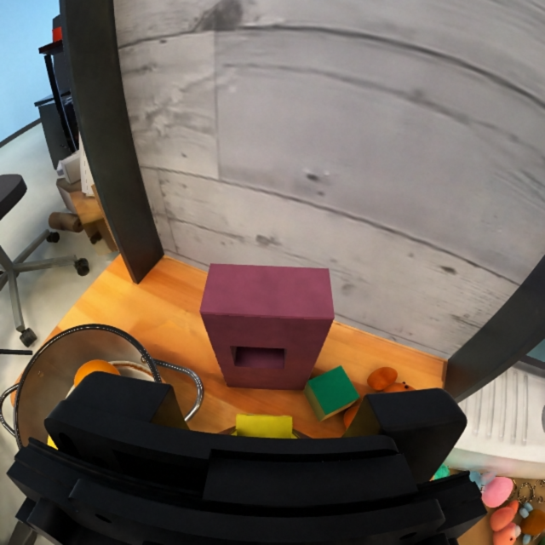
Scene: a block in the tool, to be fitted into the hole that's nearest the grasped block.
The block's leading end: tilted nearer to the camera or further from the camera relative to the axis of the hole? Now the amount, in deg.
Nearer, 13°
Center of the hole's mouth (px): (258, 358)
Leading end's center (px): (265, 415)
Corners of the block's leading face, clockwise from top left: (236, 413), (242, 412), (289, 415), (292, 416)
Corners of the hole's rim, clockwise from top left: (229, 345), (287, 348), (283, 368), (234, 366)
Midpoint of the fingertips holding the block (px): (262, 433)
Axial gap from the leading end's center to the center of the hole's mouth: 34.7 mm
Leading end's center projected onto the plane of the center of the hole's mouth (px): (267, 360)
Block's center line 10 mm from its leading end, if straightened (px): (264, 431)
